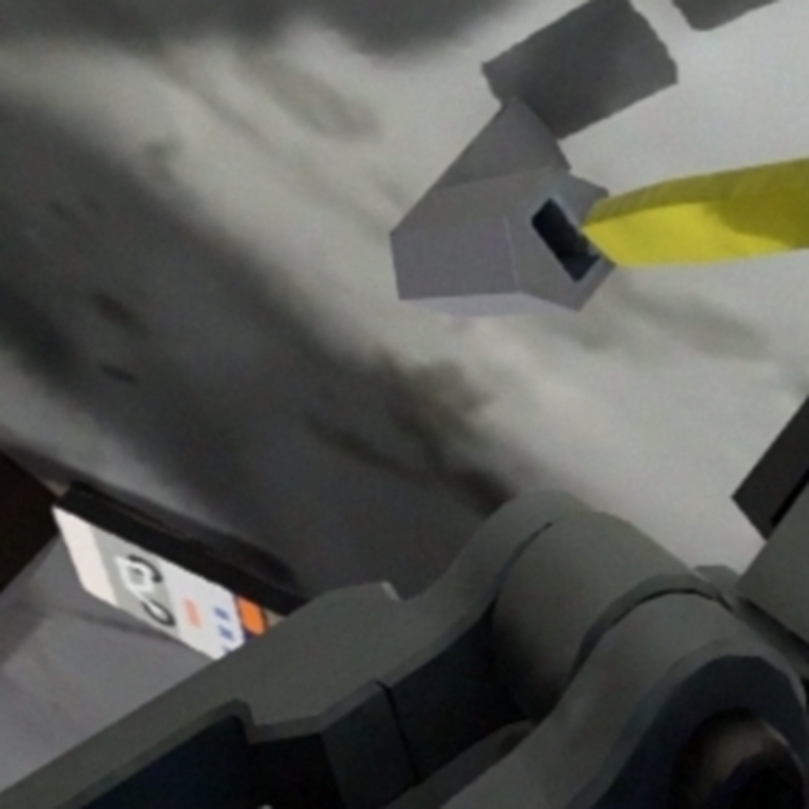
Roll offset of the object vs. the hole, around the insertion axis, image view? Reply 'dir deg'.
ccw 9
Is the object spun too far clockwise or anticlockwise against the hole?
anticlockwise
